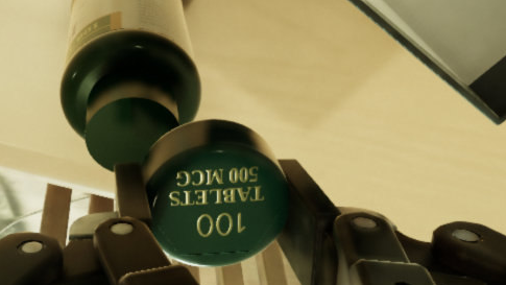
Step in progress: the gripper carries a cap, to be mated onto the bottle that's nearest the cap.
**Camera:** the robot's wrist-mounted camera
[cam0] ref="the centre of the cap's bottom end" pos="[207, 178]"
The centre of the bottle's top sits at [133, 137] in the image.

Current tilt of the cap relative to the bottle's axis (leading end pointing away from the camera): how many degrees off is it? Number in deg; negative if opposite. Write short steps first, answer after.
Leading end at [207, 178]
10 mm back along its center line: [213, 200]
If it were straight, that would be at [213, 202]
The difference has a component of 2.6 px closer to the camera
At about 2.78 px/mm, that's 2.6 / 2.78 = 0.9 mm
Its tail end leans asin(0.9 / 10) = 5° that way, so its leading end points farther from the camera
Answer: +5
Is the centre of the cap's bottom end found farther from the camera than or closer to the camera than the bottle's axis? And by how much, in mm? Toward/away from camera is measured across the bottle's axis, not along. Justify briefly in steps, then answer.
Leading end at [207, 178], bottle at [133, 137]
Gap along the axis ≈ 23.7 mm
Pushed straight on, it lands at [197, 129]
Its miss has a component of 0.2 px closer to the camera
Scale that way ≈ 2.55 px/mm
Offset = 0.2 / 2.55 = 0.1 mm
Answer: 0.1 mm closer
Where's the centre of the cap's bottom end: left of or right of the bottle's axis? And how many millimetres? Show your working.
Leading end at [207, 178], bottle at [133, 137]
Gap along the axis ≈ 23.7 mm
Pushed straight on, it lands at [197, 129]
Its miss has a component of 64.8 px right
Scale that way ≈ 3.15 px/mm
Offset = 64.8 / 3.15 = 20.6 mm
Answer: 20.6 mm right
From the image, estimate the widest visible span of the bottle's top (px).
96
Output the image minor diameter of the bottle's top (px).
78
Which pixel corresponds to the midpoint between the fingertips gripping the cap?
[203, 190]
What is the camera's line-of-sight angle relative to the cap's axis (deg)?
36
